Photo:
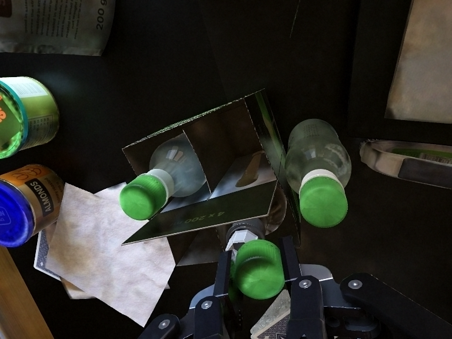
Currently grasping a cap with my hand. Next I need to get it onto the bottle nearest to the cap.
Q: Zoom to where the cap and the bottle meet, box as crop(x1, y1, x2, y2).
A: crop(180, 170, 330, 320)
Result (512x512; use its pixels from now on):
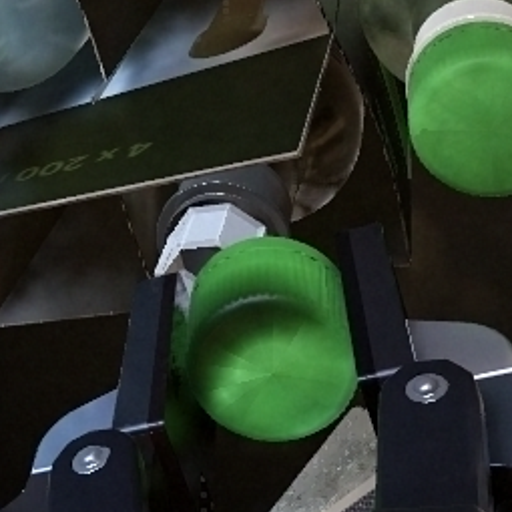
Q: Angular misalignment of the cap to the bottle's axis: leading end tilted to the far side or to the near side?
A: Far side
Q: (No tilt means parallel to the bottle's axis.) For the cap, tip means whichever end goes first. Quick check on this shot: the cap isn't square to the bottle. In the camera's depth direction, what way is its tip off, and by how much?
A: Away from the camera, 3°
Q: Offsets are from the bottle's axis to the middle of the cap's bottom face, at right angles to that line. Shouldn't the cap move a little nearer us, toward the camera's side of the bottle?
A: No
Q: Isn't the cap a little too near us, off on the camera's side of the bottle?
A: Yes
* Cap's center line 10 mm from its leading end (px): (271, 344)
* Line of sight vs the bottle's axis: 34 degrees
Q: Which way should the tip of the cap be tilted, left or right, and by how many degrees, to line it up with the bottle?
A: Right, 8 degrees
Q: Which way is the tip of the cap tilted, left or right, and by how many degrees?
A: Left, 8 degrees
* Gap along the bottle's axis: 17.5 mm
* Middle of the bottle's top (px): (209, 287)
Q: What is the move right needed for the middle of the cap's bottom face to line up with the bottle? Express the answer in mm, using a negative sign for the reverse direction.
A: -10.7
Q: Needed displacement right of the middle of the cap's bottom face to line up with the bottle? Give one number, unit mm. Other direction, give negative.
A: -10.7
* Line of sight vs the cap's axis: 33 degrees
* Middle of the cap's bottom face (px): (270, 307)
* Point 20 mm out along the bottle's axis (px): (187, 355)
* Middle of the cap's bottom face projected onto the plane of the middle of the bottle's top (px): (282, 250)
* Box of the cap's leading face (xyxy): [190, 236, 350, 375]
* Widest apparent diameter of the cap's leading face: 162 px
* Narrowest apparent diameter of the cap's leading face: 140 px
